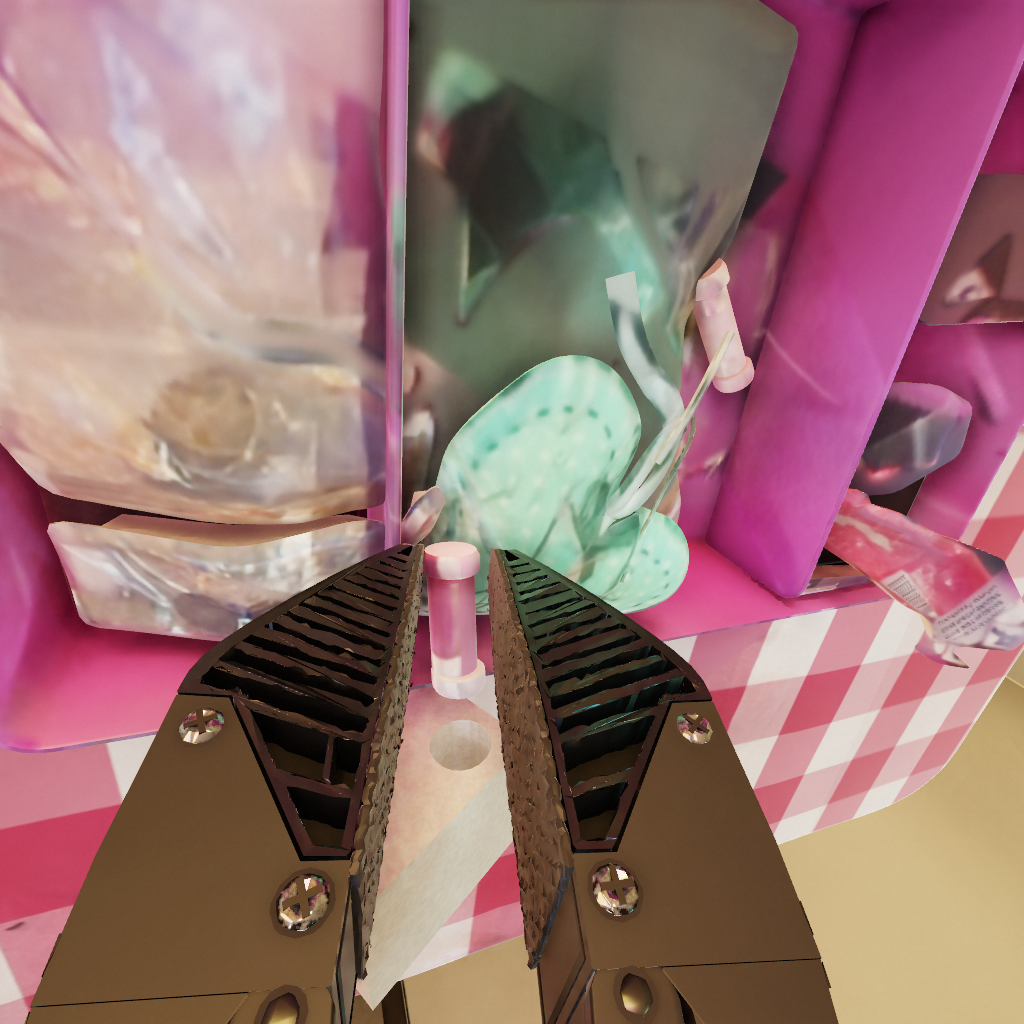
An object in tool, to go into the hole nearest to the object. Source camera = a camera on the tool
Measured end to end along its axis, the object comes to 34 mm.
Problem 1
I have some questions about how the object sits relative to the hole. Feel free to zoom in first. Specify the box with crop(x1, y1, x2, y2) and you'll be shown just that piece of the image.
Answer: crop(280, 500, 640, 860)
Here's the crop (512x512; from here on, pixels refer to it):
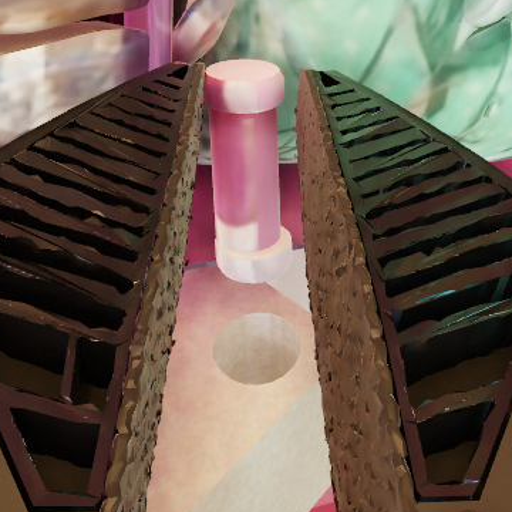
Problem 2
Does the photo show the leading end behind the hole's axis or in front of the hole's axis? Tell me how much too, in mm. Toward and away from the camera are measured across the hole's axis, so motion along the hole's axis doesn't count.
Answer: Behind, 0.4 mm
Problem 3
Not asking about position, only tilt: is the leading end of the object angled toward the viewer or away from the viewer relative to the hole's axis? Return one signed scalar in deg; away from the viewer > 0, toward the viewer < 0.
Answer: -14
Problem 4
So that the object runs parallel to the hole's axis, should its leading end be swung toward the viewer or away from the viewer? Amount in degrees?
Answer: Away, 14 degrees
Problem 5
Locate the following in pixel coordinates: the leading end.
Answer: (254, 264)
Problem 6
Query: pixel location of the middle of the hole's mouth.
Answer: (256, 346)
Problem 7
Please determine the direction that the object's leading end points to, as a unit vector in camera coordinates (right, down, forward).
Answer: [-0.02, 0.97, 0.23]
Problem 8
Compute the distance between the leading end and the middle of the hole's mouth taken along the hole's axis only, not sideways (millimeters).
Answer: 19.5 mm
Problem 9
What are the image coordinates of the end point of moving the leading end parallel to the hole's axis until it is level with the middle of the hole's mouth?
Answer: (257, 345)
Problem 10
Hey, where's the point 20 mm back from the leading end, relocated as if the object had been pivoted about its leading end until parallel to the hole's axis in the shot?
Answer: (251, 167)
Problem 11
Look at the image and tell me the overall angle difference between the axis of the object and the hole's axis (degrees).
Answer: 14 degrees
